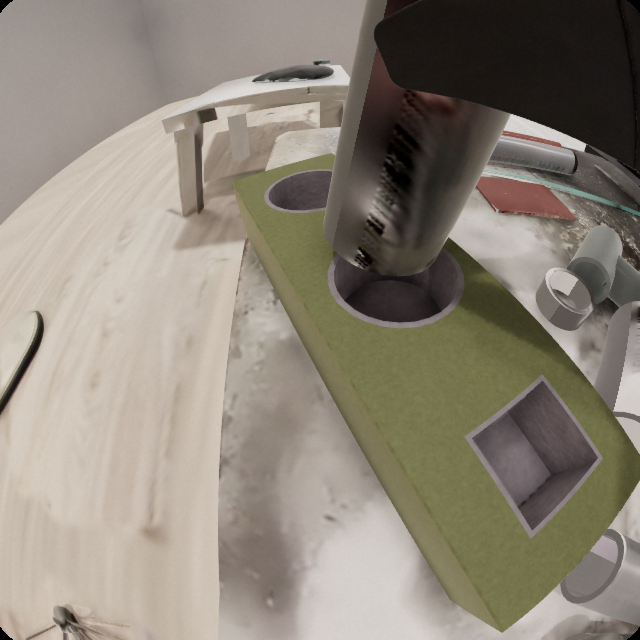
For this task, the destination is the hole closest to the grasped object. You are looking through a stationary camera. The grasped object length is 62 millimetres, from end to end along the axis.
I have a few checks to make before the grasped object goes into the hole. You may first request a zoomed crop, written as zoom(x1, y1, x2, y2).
zoom(230, 50, 550, 370)
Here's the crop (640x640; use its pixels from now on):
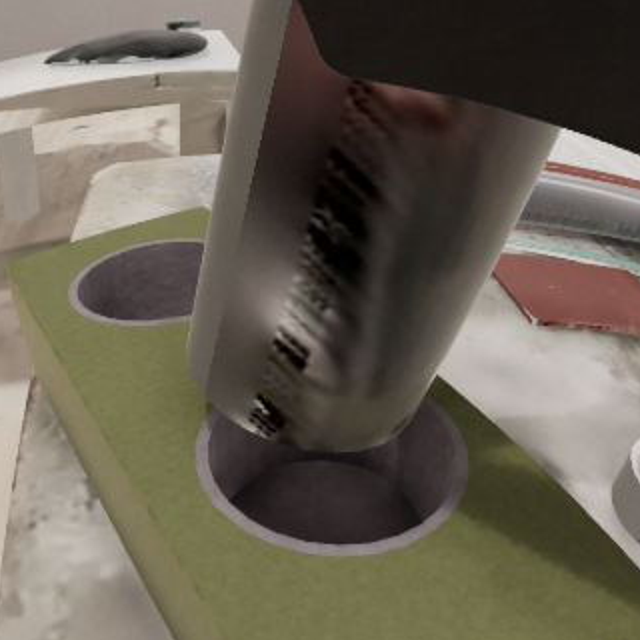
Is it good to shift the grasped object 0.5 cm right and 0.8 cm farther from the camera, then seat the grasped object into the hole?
Not yet. That move goes the wrong way. Swing the grasped object's top 13° left and 2° farther from the camera, pivoting on its bottom. Shift the grasped object 0.5 cm right and 0.8 cm closer to the camera. Then slide it straight in.
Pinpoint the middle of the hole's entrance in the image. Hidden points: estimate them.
(334, 445)
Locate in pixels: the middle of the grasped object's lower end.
(305, 364)
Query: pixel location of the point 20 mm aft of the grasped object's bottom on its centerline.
(348, 245)
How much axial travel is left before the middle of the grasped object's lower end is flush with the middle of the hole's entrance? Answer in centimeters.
0.8 cm
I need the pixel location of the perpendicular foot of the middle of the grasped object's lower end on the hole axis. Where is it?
(339, 402)
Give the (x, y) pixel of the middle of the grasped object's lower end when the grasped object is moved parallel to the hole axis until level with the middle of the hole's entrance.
(303, 406)
